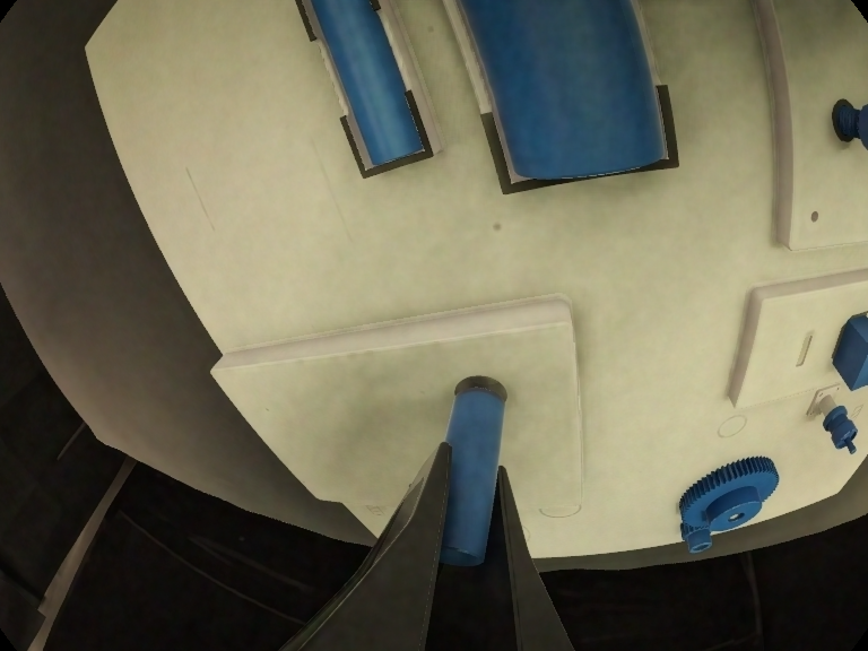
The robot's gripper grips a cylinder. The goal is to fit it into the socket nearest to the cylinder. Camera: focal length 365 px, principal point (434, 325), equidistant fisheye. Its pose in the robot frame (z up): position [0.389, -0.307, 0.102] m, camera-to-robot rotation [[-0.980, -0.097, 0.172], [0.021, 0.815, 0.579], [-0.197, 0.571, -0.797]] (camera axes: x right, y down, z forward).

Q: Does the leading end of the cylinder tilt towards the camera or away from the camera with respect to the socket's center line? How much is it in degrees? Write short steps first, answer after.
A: If it were straight, the cylinder would be seen about 47° from end-on
It's seen about 51° from end-on
Its rear end leans 51 - 47 = 4° away from the camera, so its leading end points towards the camera
Answer: 4° towards

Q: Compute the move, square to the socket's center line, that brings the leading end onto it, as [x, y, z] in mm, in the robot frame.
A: [0.1, 0.4, 0.0]

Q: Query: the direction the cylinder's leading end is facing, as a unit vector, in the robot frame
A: [-0.02, -0.07, -1.00]
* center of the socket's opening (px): (480, 395)
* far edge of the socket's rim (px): (478, 412)
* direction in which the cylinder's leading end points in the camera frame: [0.21, -0.62, 0.75]
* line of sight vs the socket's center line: 46°
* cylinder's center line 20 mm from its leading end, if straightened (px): (471, 455)
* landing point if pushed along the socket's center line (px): (481, 394)
